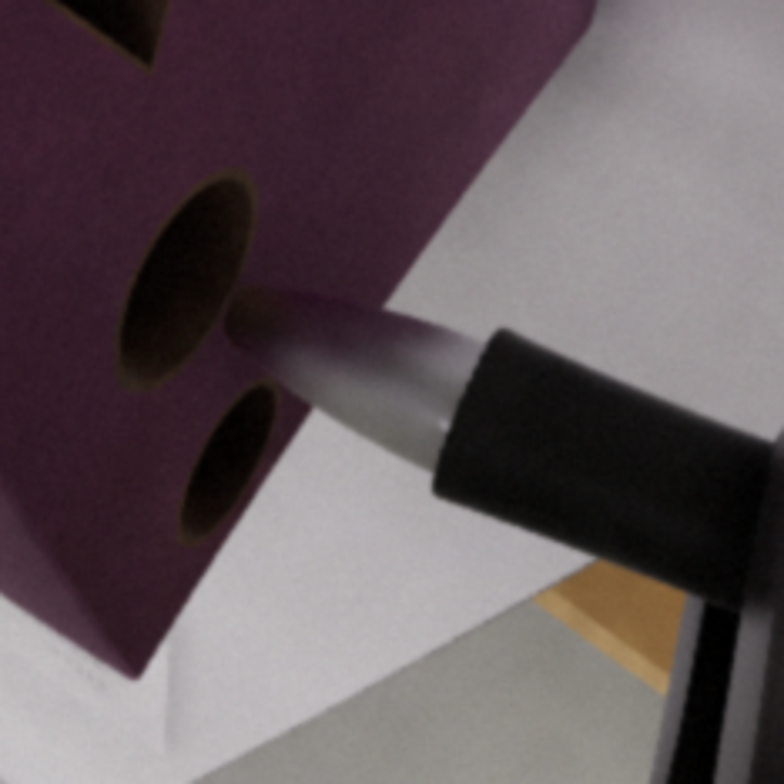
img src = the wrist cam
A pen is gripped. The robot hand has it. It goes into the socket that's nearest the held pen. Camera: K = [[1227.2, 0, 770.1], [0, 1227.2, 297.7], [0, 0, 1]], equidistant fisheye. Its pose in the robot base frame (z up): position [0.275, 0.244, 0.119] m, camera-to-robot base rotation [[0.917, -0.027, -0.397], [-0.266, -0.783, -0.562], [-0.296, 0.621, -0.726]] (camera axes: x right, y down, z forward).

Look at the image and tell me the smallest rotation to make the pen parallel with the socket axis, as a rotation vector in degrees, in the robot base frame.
[-4, -5, 1]

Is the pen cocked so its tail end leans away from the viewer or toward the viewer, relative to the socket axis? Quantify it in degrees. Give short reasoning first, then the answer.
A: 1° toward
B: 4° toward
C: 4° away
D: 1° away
If it were straight, the pen would be seen about 69° from end-on
It's seen about 73° from end-on
Its tail end leans 73 - 69 = 4° away from the viewer, so its leading end points toward the viewer
Final answer: C

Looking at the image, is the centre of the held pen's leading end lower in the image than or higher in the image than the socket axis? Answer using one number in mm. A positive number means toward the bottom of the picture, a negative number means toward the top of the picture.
0.1

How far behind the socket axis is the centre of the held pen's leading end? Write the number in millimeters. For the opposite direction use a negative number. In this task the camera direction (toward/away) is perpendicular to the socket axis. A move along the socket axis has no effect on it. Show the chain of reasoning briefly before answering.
Leading end at (234, 309), socket at (188, 281)
Gap along the axis ≈ 1.7 mm
Pushed straight in, it lands at (213, 297)
Its miss has a component of 29.1 px away from the viewer
Scale that way ≈ 5.95 px/mm
Offset = 29.1 / 5.95 = 4.9 mm
Final answer: 4.9

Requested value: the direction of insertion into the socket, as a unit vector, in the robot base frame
[-0.81, 0.59, 0.00]

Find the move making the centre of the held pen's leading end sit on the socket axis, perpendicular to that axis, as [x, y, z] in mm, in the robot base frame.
[2.4, 3.3, 2.7]

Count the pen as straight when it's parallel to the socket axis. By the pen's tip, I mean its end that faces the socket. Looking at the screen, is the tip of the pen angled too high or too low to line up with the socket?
Too low

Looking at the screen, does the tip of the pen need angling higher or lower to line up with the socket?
Higher

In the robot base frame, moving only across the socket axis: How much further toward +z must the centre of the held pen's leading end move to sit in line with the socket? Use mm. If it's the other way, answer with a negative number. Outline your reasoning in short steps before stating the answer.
Move toward the bottom of the picture ≈ -0.1 mm, along [-0.34, -0.46, 0.82]
Move away from the viewer ≈ -4.9 mm, along [-0.49, -0.66, -0.57]
z: -0.1 × 0.82 + -4.9 × -0.57 = 2.7 mm
Final answer: 2.7
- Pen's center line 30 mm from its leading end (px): (651, 486)
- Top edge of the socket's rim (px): (242, 183)
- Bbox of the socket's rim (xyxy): [120, 178, 251, 382]
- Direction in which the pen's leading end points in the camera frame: [-0.92, -0.38, -0.11]
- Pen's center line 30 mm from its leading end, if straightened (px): (637, 521)
